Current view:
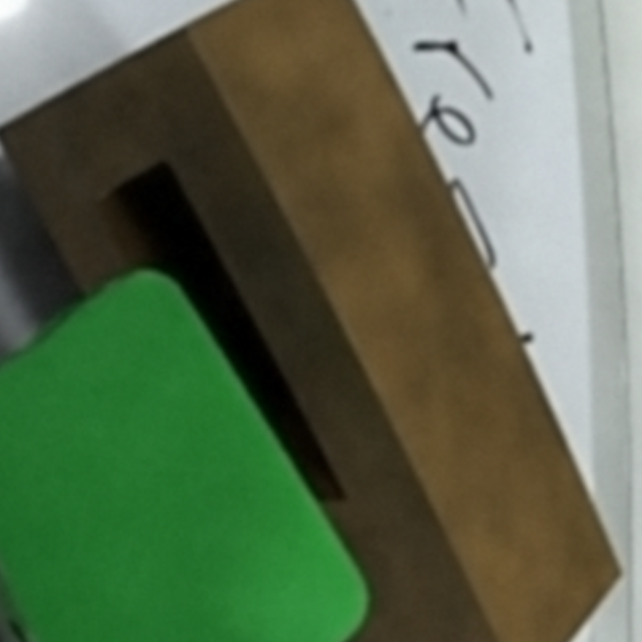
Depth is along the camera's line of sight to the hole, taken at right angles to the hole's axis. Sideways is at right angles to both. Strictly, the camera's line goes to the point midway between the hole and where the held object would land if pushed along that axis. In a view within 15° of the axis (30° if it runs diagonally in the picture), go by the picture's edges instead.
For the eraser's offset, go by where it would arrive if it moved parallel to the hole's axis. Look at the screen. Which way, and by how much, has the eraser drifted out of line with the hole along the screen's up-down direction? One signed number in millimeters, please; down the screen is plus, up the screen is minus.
+13 mm
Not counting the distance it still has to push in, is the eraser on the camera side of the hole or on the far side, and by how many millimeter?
On the camera side, 16 mm.
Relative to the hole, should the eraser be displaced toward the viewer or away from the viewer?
Away from the viewer
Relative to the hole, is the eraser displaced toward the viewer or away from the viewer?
Toward the viewer
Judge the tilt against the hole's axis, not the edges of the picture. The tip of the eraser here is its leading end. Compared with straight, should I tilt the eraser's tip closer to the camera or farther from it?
Farther from the camera.
